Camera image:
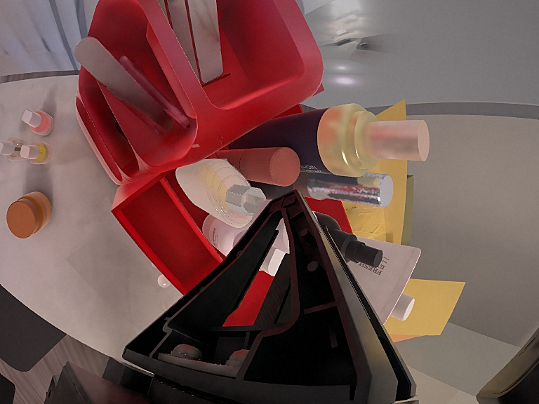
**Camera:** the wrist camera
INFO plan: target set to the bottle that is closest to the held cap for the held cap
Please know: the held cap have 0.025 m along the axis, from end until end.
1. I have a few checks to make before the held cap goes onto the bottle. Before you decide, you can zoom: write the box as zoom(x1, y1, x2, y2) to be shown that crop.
zoom(210, 170, 310, 270)
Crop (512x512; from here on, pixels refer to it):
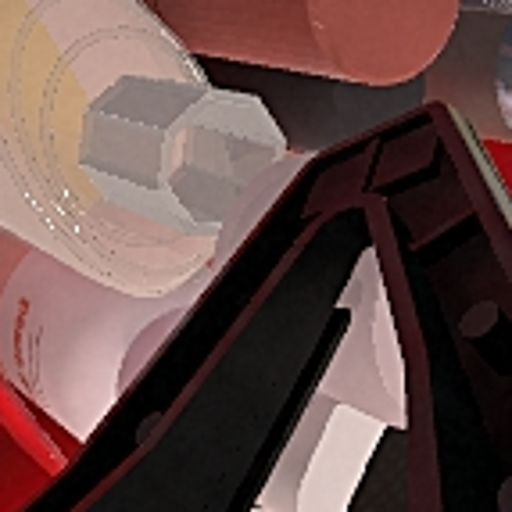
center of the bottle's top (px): [223, 165]
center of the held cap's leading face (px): [309, 262]
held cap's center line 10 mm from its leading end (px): [372, 282]
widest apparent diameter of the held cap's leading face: 221 px
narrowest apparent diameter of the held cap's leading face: 180 px
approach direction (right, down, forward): [-0.57, -0.15, 0.80]
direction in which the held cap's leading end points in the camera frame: [-0.55, -0.11, 0.83]
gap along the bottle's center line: 18.9 mm
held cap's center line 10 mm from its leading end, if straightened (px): [374, 286]
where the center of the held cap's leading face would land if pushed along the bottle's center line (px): [207, 223]
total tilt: 3°
